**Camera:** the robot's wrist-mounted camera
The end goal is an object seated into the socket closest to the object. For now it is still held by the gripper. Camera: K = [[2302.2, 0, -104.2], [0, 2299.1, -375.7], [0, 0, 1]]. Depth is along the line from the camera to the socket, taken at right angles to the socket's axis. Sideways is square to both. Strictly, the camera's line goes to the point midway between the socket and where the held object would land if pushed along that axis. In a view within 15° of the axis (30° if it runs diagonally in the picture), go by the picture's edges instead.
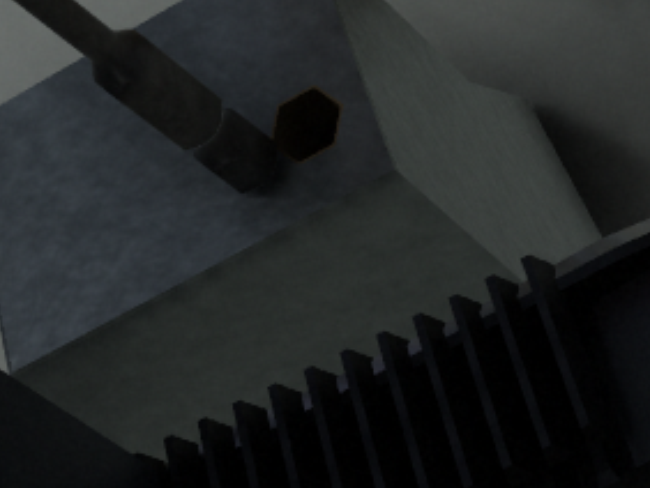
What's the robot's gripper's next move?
Move the object 7 mm up in the image and 1 mm towards the camera. Then slide it straight in.
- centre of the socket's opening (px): (306, 124)
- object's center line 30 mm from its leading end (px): (94, 40)
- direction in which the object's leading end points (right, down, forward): [0.59, 0.53, 0.60]
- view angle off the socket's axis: 39.1°
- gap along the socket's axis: 1 mm
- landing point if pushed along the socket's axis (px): (257, 168)
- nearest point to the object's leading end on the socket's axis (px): (301, 120)
